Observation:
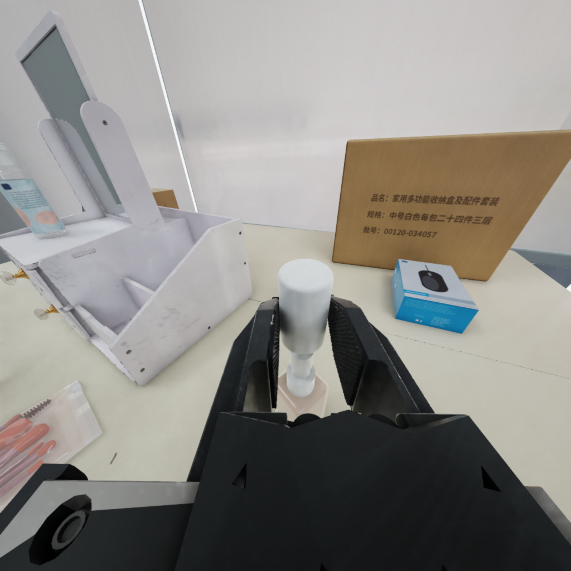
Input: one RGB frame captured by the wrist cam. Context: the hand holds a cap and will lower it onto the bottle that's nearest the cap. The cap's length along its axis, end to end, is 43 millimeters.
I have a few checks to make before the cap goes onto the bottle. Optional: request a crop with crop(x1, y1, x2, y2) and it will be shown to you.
crop(250, 240, 390, 380)
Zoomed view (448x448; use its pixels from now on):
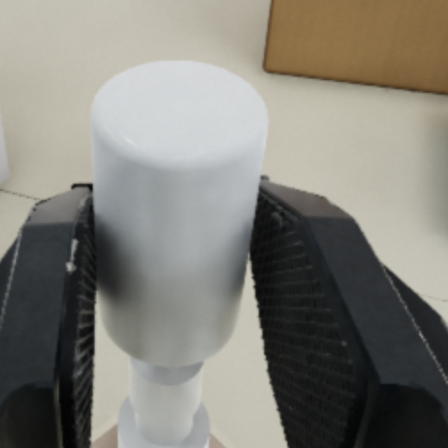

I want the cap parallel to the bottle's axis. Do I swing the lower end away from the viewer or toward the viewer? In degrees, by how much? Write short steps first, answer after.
If it were straight, the cap would be seen about 42° from end-on
It's seen about 37° from end-on
Its upper end leans 42 - 37 = 5° toward the viewer, so its lower end points away from the viewer
Final answer: Toward, 5 degrees

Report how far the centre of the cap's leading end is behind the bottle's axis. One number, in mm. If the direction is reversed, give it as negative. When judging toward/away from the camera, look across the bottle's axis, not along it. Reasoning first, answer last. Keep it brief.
Lower end at (167, 305), bottle at (166, 349)
Gap along the axis ≈ 15.8 mm
Pushed straight on, it lands at (165, 363)
Its miss has a component of 13.7 px toward the viewer
Scale that way ≈ 4.47 px/mm
Offset = 13.7 / 4.47 = 3.1 mm
Final answer: -3.1

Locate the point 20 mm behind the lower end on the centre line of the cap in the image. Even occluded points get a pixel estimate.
(172, 223)
